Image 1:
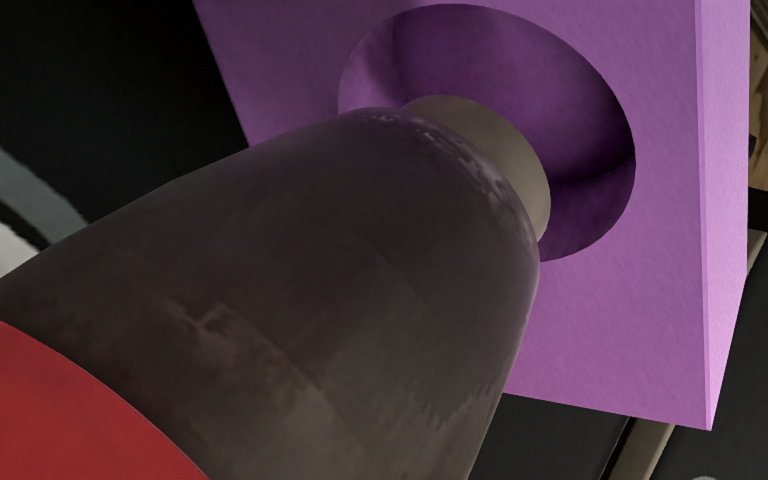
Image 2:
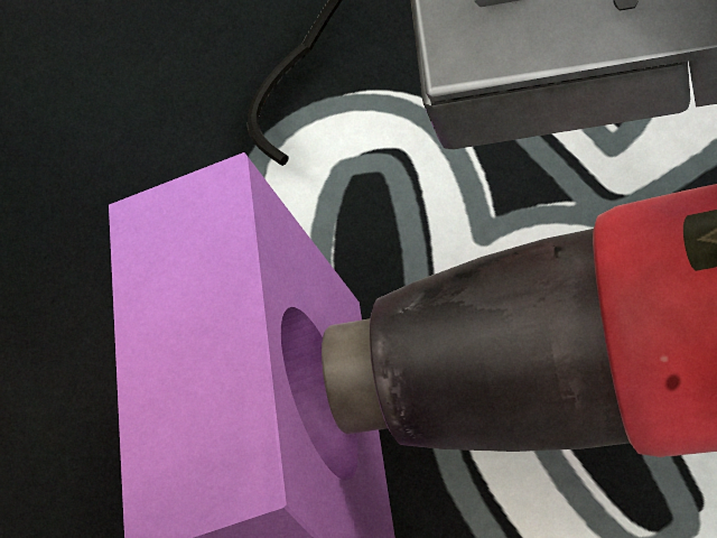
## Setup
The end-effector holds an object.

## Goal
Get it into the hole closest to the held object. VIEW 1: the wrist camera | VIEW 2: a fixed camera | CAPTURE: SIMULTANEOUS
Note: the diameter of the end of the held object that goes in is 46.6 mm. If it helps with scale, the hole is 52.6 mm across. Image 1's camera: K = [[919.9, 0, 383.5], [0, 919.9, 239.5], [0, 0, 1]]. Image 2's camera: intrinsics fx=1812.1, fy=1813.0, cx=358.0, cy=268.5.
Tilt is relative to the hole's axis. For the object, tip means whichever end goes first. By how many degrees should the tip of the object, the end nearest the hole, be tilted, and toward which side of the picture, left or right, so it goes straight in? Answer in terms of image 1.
10° to the left

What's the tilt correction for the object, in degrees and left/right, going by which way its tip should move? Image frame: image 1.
10° left

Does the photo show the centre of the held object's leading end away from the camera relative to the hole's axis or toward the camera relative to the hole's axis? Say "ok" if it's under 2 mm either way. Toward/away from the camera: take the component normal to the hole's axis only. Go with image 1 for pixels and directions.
away

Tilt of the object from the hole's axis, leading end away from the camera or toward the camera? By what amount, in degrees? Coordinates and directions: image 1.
away, 1°
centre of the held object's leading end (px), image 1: (465, 179)
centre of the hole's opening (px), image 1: (478, 146)
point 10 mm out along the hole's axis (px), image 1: (457, 182)
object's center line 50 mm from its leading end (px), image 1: (282, 365)
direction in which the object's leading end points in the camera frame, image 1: [0.54, -0.54, 0.65]
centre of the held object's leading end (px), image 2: (336, 380)
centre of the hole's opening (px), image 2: (320, 393)
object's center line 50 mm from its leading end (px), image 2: (505, 352)
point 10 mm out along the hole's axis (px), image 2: (352, 382)
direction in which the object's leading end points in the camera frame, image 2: [-0.96, 0.17, 0.21]
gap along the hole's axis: 5 mm
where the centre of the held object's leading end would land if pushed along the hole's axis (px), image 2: (320, 385)
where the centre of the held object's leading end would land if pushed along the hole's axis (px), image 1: (475, 161)
